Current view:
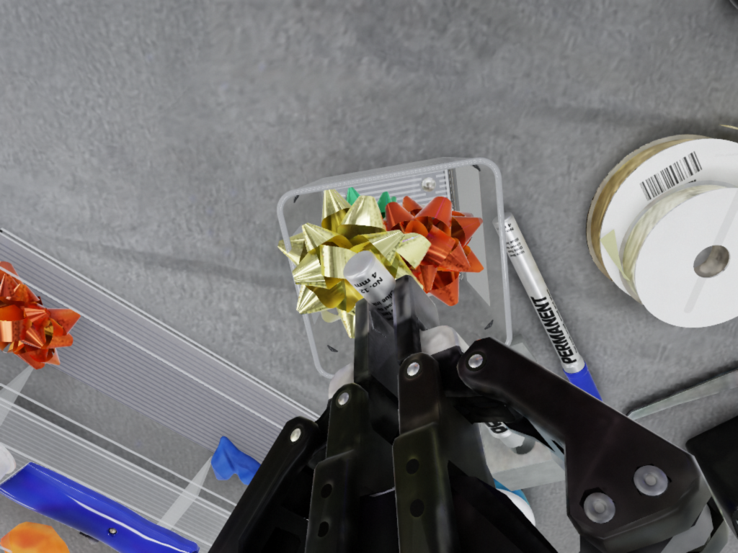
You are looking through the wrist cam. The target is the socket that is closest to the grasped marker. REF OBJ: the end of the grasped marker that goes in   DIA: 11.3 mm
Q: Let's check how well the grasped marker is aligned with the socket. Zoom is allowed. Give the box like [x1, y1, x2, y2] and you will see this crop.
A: [450, 400, 550, 500]
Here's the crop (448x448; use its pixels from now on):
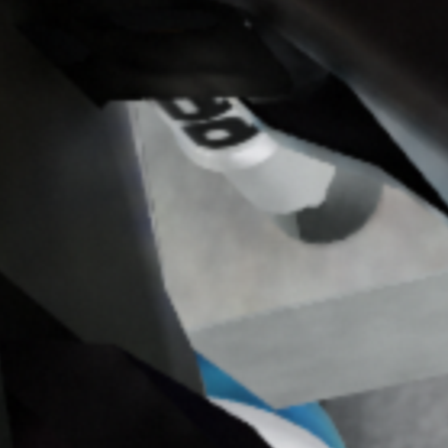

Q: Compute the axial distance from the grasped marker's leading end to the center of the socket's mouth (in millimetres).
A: 4.5 mm

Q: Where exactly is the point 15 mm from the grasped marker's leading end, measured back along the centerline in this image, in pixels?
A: (259, 133)

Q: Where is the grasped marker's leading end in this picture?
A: (316, 197)

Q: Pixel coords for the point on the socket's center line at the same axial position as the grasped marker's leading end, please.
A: (305, 165)

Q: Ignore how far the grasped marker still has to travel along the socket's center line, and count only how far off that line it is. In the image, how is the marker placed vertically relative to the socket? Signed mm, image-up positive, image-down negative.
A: -3.7 mm

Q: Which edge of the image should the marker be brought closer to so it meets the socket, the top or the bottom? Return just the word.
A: top

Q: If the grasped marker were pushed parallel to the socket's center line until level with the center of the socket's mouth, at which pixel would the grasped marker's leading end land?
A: (330, 210)

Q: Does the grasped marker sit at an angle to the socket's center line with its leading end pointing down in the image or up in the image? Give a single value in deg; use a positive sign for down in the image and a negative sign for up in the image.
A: 7

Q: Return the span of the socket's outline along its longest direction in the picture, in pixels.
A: 128 px

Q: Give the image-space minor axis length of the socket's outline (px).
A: 124 px

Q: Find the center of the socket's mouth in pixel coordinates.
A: (319, 179)

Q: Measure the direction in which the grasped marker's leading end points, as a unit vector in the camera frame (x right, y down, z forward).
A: [0.57, 0.63, 0.53]

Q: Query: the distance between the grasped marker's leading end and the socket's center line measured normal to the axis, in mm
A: 3.7 mm
